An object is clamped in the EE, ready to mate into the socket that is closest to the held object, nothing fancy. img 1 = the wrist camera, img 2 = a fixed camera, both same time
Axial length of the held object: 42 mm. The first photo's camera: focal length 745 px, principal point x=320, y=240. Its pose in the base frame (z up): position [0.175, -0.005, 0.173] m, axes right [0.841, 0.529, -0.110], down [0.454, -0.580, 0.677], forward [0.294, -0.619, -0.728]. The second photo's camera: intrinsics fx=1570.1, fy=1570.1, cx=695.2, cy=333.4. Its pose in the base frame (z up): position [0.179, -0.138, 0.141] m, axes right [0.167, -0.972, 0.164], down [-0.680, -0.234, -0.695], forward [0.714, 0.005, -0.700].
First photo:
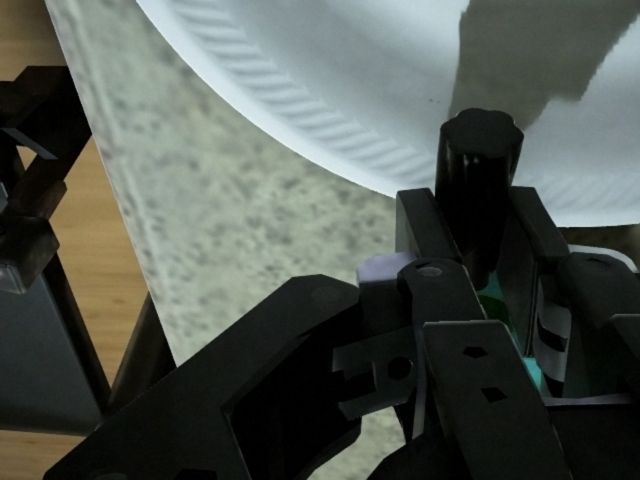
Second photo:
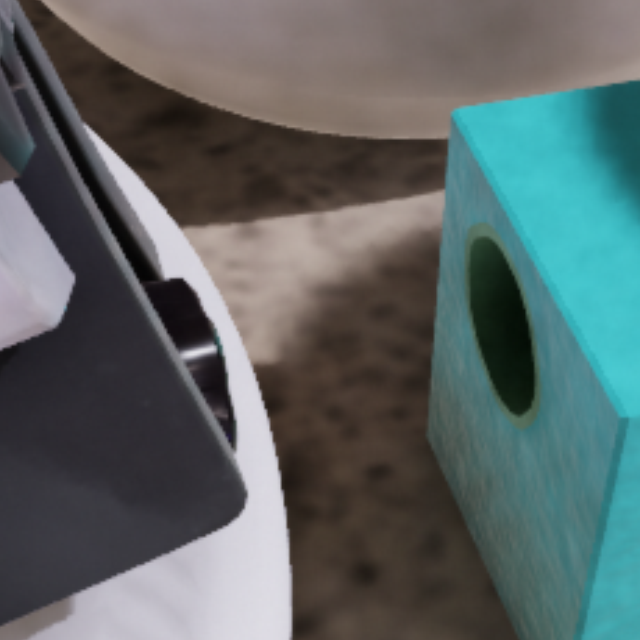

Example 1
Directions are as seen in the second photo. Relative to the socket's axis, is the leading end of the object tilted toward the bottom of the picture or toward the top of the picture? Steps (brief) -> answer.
Leading end at x=216, y=378
10 mm back along its center line: x=82, y=401
If it were straight, that would be at x=83, y=407
The difference has a component of 6.3 px toward the top of the picture
At about 13.18 px/mm, that's 6.3 / 13.18 = 0.5 mm
Its tail end leans asin(0.5 / 10) = 3° that way, so its leading end points toward the bottom of the picture
=> down
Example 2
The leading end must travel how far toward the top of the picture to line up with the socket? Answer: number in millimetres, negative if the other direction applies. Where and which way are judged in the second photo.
-0.8
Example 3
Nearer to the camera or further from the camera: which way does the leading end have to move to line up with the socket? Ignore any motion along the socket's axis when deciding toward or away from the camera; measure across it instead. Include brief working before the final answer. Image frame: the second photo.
The second photo: leading end at x=216, y=378, socket at x=499, y=325
The first photo: leading end at x=459, y=271, socket at x=483, y=317
Let g be the gap along the axis, d the offset away from the second photo's camera, and s the offset downward in the second photo
s ≈ -0.8 mm
In the second photo it looks 22.5 mm out along the axis: 0.95 g + 0.3 d = 22.5
In the first photo it looks -6.9 mm across the axis (right is positive): 0.56 d - 0.83 s = -6.9
Solving: g = 27.9 mm, d = -13.5 mm
=> further
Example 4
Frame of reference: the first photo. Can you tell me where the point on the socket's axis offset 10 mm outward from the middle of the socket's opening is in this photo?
x=486, y=292
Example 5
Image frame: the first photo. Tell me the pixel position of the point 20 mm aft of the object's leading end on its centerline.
x=467, y=209
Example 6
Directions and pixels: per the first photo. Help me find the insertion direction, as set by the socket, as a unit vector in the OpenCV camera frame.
[0.06, 0.74, 0.67]
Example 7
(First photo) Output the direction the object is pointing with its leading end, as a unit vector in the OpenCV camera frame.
[0.04, 0.70, 0.71]
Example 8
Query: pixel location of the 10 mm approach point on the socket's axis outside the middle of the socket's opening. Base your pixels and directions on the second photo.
x=397, y=348
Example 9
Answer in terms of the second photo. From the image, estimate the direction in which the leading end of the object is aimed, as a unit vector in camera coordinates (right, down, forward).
[0.89, -0.16, 0.43]
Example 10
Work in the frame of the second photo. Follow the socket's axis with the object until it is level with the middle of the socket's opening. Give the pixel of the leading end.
x=545, y=307
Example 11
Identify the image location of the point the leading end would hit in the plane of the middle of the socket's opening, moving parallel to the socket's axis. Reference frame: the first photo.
x=452, y=346
